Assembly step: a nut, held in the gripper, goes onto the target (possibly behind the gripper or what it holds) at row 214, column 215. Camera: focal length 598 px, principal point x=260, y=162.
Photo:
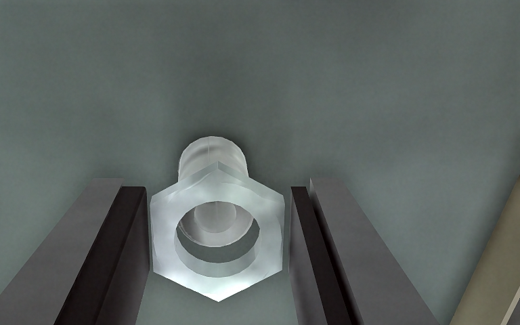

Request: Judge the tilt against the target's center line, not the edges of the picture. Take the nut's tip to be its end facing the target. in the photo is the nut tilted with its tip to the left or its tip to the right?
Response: right
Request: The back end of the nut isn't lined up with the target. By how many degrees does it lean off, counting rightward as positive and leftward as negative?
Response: -2°
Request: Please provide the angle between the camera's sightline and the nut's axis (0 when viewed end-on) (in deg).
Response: 29°
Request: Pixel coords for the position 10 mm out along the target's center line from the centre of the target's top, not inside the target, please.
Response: x=216, y=250
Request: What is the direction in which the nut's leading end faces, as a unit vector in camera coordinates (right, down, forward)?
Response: [-0.06, -0.38, 0.92]
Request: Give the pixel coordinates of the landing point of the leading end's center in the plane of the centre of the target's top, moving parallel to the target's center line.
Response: x=217, y=220
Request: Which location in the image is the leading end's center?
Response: x=218, y=227
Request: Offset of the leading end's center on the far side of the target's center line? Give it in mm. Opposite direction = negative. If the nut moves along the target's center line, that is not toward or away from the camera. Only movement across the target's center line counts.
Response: +1
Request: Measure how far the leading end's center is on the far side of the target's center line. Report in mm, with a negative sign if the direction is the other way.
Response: +1
